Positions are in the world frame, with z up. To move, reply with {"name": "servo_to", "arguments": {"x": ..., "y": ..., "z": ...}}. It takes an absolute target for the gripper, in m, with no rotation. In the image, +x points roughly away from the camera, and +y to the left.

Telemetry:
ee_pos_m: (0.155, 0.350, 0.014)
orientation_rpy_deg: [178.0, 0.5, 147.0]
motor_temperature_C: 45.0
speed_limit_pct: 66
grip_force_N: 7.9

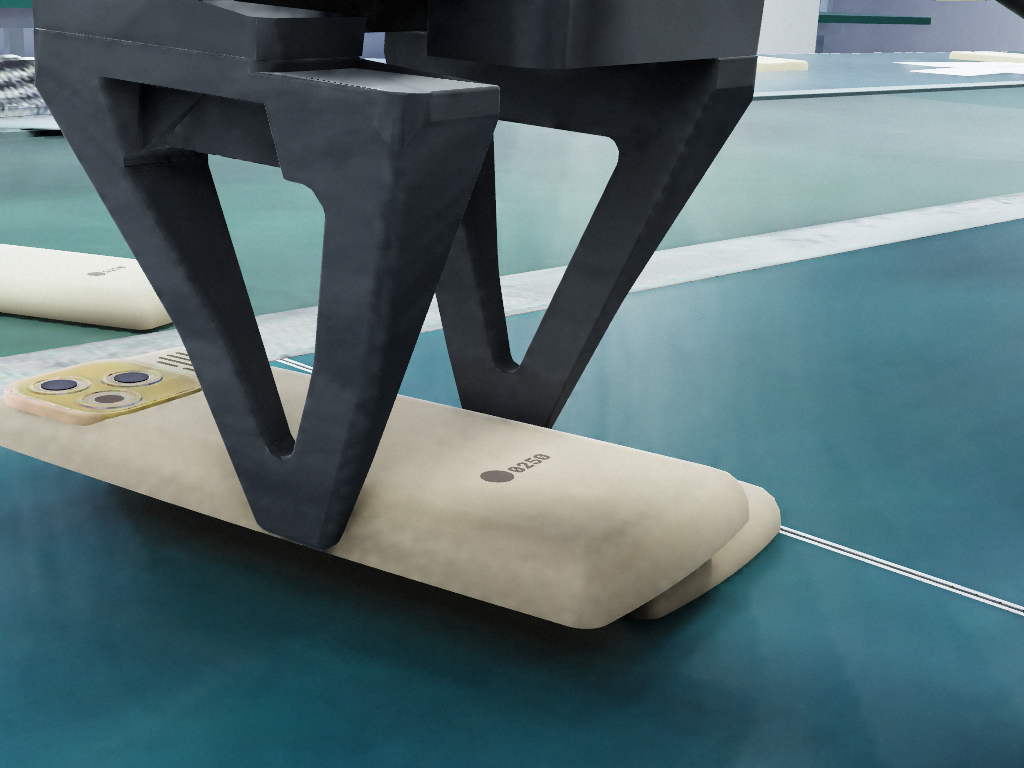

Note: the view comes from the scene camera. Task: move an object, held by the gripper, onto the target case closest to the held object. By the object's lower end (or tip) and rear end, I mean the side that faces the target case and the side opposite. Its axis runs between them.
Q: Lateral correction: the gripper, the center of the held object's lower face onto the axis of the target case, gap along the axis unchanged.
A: {"name": "servo_to", "arguments": {"x": 0.187, "y": 0.339, "z": 0.014}}
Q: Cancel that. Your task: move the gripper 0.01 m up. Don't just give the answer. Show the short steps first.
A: Now at (0.155, 0.350, 0.014)
Move by (0.000, 0.000, 0.010)
x: 0.155 + 0.000 = 0.155
y: 0.350 + 0.000 = 0.350
z: 0.014 + 0.010 = 0.024
Answer: {"name": "servo_to", "arguments": {"x": 0.155, "y": 0.350, "z": 0.024}}
